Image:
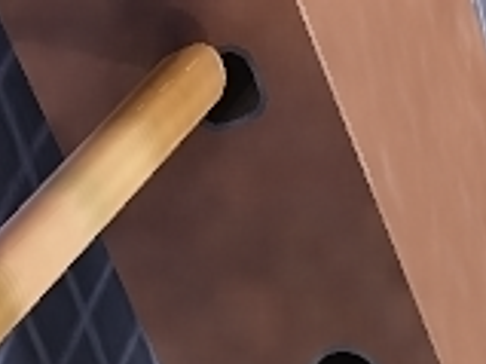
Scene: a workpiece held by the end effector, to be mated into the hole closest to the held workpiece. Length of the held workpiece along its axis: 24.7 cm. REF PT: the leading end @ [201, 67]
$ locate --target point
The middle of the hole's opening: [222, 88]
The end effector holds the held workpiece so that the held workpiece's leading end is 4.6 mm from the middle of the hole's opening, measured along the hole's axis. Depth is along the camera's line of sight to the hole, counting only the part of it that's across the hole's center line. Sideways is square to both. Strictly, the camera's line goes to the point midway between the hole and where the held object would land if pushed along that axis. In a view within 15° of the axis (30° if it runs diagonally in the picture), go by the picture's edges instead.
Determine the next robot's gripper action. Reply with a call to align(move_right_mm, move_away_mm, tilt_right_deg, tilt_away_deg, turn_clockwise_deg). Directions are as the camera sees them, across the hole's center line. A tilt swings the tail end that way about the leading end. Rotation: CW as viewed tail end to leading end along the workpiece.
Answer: align(3.5, 3.0, 1, 0, 0)
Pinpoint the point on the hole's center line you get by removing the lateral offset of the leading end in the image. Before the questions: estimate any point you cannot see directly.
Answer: [208, 105]
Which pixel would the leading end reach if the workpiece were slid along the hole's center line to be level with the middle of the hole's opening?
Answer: [216, 50]
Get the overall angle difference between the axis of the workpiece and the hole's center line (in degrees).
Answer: 1°
